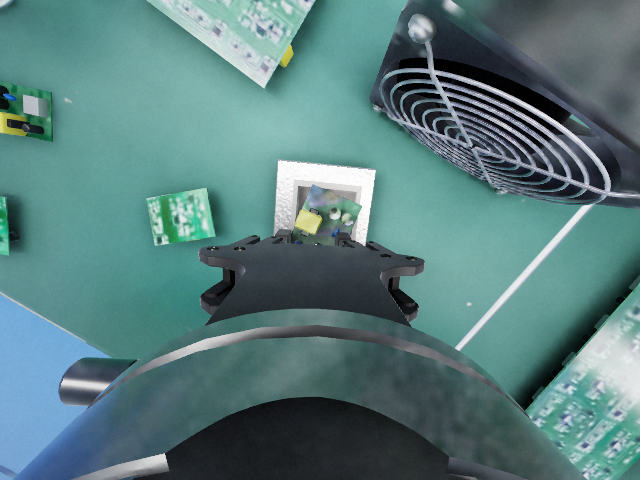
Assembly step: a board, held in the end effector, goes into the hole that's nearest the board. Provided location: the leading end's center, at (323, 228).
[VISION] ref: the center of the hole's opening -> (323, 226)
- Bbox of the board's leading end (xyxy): [284, 183, 362, 271]
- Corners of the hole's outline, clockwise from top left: (298, 185), (356, 191), (347, 265), (292, 258)
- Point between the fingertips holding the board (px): (313, 244)
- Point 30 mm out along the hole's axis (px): (320, 235)
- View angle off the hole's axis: 11 degrees
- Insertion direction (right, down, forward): [0.07, -0.23, 0.97]
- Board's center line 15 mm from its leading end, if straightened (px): (321, 233)
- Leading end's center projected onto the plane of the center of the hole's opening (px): (323, 226)
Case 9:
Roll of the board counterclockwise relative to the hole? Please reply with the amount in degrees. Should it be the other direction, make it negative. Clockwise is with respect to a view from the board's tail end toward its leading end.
-18
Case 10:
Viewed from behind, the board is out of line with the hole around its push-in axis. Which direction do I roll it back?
Counterclockwise
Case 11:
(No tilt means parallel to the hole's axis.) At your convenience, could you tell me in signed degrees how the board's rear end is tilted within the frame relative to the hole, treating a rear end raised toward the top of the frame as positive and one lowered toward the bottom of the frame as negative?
+6°
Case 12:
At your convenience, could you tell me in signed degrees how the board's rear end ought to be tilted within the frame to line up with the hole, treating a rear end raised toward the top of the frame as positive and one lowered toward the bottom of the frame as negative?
-6°
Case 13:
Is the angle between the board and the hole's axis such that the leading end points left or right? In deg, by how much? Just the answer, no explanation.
Left, 5 degrees
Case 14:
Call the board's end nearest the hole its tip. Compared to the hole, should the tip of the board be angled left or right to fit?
Right.
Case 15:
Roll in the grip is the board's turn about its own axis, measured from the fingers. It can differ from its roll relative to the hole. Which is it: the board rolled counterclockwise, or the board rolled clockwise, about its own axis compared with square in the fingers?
Clockwise
